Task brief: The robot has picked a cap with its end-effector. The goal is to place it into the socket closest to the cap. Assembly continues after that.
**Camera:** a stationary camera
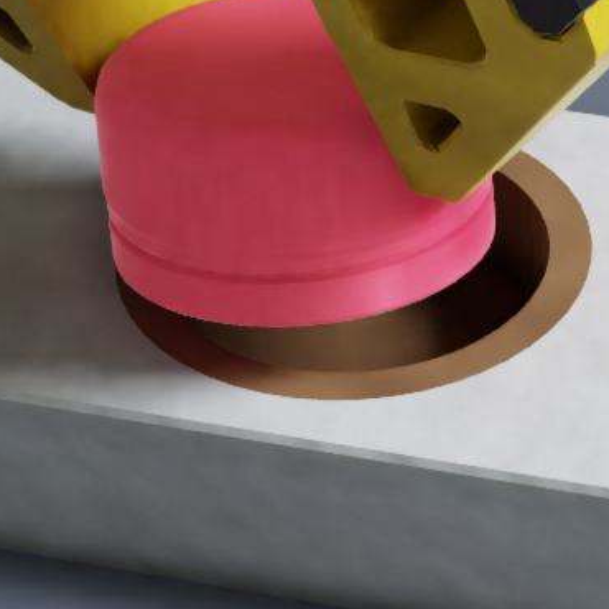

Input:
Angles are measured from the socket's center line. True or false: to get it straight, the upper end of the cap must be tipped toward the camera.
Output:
True
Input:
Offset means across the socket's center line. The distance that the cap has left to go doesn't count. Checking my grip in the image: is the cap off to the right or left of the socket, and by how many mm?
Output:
Left, 4.0 mm
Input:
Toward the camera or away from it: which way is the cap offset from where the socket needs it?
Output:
Toward
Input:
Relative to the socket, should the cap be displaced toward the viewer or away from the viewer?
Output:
Away from the viewer
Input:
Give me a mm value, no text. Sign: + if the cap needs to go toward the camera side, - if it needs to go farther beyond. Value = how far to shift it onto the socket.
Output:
-1.8
